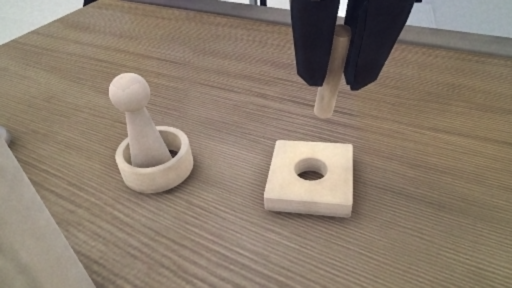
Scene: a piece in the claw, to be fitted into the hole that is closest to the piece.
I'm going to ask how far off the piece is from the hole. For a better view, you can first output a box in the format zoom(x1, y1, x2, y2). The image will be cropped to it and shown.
zoom(210, 50, 400, 240)
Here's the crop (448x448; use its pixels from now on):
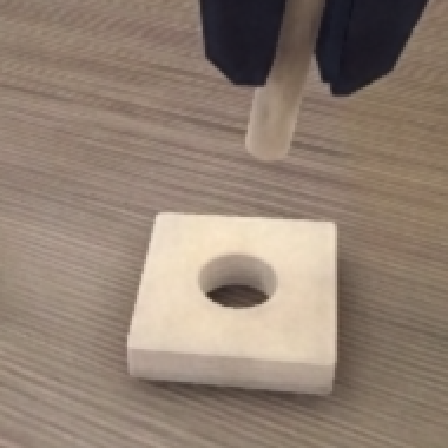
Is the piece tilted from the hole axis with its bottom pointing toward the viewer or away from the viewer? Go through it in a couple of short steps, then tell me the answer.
If it were straight, the piece would be seen about 55° from end-on
It's seen about 44° from end-on
Its tail end leans 55 - 44 = 11° toward the viewer, so its bottom points away from the viewer
So: away
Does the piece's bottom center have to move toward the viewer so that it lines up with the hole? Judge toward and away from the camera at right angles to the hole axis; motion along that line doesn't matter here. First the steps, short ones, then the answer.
Bottom at [266, 147], hole at [238, 278]
Gap along the axis ≈ 32.2 mm
Pushed straight in, it lands at [260, 263]
Its miss has a component of 16.7 px away from the viewer
Scale that way ≈ 3.01 px/mm
Offset = 16.7 / 3.01 = 5.5 mm
So: yes
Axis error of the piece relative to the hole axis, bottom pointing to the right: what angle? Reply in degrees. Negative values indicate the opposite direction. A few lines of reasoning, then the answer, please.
Bottom at [266, 147]
30 mm back along its center line: [292, 32]
If it were straight, that would be at [273, 13]
The difference has a component of 19.3 px to the right
At about 5.6 px/mm, that's 19.3 / 5.6 = 3.4 mm
Its tail end leans asin(3.4 / 30) = 7° that way, so its bottom points to the left
So: -7
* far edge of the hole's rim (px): [239, 252]
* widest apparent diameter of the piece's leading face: 44 px
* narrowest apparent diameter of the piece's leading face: 31 px
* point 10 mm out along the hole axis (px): [239, 245]
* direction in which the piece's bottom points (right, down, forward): [-0.02, 0.62, 0.78]
